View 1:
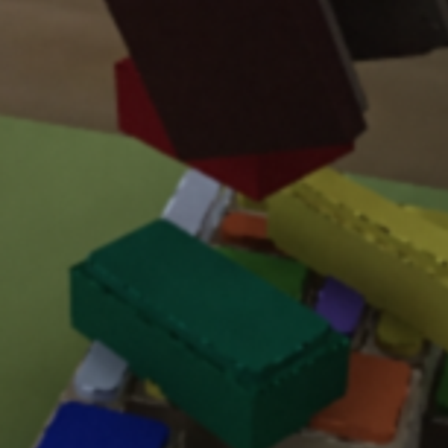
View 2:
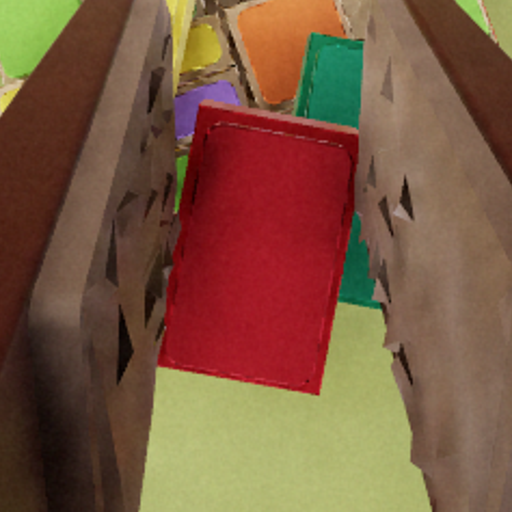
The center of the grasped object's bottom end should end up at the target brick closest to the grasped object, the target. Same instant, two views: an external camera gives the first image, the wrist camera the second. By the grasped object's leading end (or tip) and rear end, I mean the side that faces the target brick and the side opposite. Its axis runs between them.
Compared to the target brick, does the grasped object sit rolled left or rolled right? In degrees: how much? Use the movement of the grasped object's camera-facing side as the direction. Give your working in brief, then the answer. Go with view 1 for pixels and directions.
Across its leading end, its midline runs from (184, 165) to (279, 116)
Matched to the target brick, that would run from (184, 165) to (279, 116)
So it's rolled about 0°
So: 0°

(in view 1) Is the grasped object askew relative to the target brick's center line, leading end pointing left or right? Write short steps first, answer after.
Leading end at (232, 140)
10 mm back along its center line: (231, 68)
If it were straight, that would be at (235, 68)
The difference has a component of 4.2 px left
At about 8.65 px/mm, that's 4.2 / 8.65 = 0.5 mm
Its rear end leans asin(0.5 / 10) = 3° that way, so its leading end points right
So: Right

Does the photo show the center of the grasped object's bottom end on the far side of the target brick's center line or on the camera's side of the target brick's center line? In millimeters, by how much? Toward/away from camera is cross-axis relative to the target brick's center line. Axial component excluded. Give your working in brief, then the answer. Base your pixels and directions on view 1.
Leading end at (232, 140), target brick at (204, 288)
Gap along the axis ≈ 13.7 mm
Pushed straight on, it lands at (229, 232)
Its miss has a component of 57.7 px away from the camera
Scale that way ≈ 4.82 px/mm
Offset = 57.7 / 4.82 = 12.0 mm
So: 12.0 mm to the far side
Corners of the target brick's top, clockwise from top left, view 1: (79, 255), (162, 214), (340, 324), (253, 375)
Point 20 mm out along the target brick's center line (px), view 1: (208, 148)
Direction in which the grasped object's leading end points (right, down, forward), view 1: [0.12, 0.86, 0.49]
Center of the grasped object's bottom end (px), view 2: (257, 227)
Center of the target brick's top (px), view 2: (352, 171)
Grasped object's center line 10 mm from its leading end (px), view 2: (259, 251)
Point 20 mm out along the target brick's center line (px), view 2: (378, 191)
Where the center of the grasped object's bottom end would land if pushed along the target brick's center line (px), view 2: (257, 208)
